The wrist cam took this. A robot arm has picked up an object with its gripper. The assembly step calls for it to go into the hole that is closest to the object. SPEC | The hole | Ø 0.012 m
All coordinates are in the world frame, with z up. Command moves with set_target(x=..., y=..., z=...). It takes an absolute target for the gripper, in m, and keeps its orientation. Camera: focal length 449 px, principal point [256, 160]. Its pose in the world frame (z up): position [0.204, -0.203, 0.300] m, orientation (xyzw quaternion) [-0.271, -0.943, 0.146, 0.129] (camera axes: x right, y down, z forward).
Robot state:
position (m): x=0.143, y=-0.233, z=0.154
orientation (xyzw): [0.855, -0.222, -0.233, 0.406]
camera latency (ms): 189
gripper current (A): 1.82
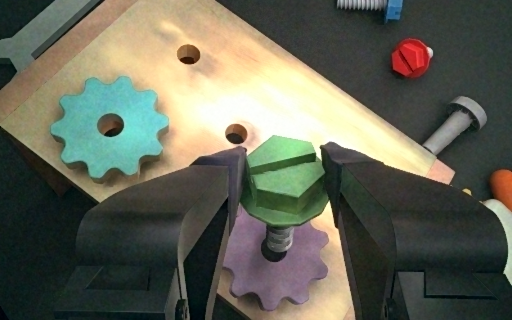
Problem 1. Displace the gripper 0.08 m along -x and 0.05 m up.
set_target(x=0.063, y=-0.233, z=0.204)
